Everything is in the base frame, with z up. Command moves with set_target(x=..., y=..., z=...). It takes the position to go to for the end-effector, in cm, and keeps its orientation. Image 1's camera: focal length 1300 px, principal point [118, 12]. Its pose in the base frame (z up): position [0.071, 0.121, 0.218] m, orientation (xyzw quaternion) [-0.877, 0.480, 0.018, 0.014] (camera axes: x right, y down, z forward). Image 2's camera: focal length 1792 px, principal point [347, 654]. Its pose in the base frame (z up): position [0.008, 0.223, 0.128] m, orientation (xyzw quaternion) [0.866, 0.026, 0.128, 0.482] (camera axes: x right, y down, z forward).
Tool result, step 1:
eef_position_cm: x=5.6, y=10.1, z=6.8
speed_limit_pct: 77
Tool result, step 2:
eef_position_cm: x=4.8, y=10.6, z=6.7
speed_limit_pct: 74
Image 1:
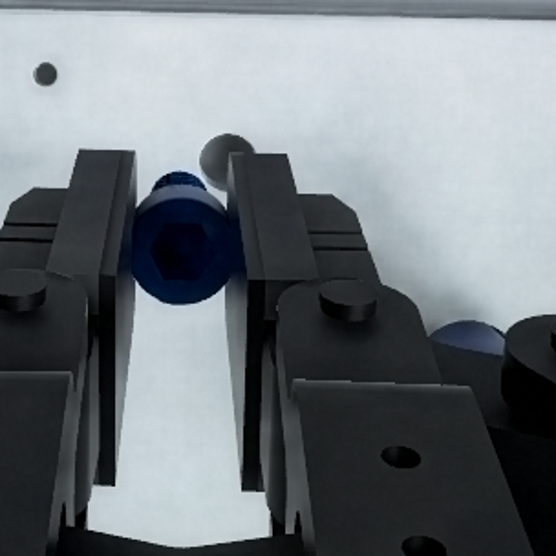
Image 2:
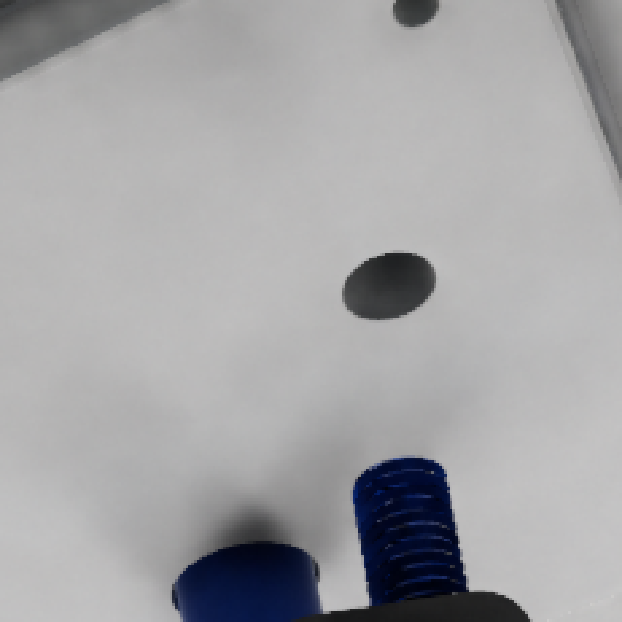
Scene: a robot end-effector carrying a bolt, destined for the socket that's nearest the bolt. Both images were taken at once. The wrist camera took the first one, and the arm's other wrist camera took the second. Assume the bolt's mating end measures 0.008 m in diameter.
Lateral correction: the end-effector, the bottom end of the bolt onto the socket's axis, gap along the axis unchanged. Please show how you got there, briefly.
Now at x=4.8, y=10.6, z=6.7
Move by x=0.6, y=-0.5, z=0.0
x: 4.8 + 0.6 = 5.4
y: 10.6 - 0.5 = 10.1
z: 6.7 + 0.0 = 6.7
Answer: set_target(x=5.4, y=10.1, z=6.7)
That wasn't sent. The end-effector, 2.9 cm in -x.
set_target(x=1.9, y=10.6, z=6.7)
